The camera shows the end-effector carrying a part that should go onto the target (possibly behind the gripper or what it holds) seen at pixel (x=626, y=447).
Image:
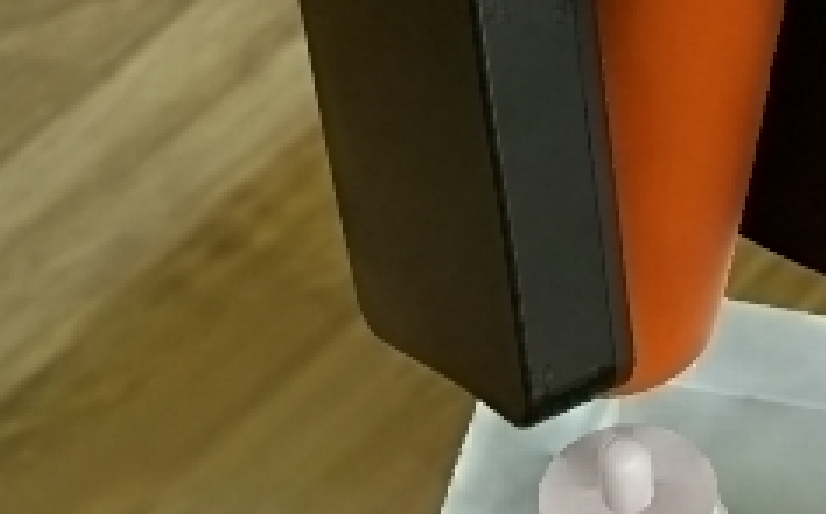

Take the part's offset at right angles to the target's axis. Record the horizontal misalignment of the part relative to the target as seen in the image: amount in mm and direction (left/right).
3.3 mm left
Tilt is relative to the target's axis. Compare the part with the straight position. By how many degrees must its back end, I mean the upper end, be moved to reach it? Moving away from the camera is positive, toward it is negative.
-5°
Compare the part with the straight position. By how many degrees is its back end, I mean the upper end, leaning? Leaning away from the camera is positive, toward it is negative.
+5°
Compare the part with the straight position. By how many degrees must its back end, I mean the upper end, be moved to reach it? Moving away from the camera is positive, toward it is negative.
-5°
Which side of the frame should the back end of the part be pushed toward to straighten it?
Left
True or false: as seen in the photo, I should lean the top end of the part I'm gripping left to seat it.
True
